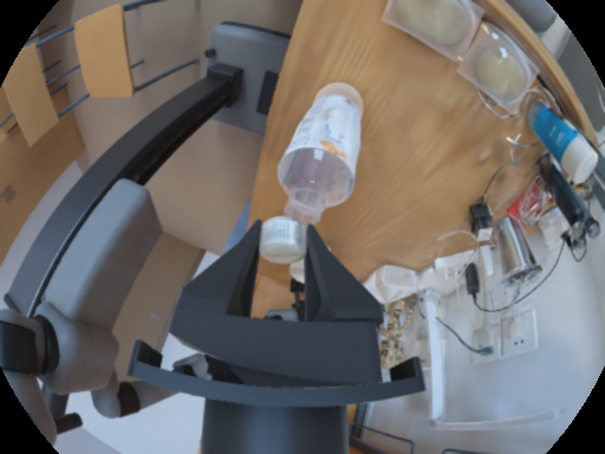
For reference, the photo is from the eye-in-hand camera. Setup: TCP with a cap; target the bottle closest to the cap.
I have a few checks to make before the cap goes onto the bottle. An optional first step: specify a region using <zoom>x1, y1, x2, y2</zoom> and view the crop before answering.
<zoom>240, 150, 360, 270</zoom>
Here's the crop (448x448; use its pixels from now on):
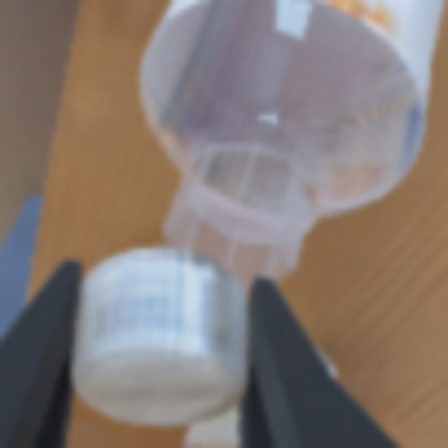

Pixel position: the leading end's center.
(163, 292)

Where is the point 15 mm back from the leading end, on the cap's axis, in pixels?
(160, 368)

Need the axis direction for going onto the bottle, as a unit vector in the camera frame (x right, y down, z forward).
[0.24, -0.78, 0.58]

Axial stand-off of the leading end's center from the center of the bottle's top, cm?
0.9 cm

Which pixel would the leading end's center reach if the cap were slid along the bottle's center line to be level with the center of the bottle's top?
(176, 255)

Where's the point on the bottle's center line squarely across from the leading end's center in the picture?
(215, 288)

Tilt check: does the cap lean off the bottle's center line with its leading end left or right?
Left

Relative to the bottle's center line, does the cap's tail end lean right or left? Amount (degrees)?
Right, 15°

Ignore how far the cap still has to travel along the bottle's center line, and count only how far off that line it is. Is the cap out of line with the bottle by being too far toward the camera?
No

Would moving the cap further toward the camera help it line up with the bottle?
Yes
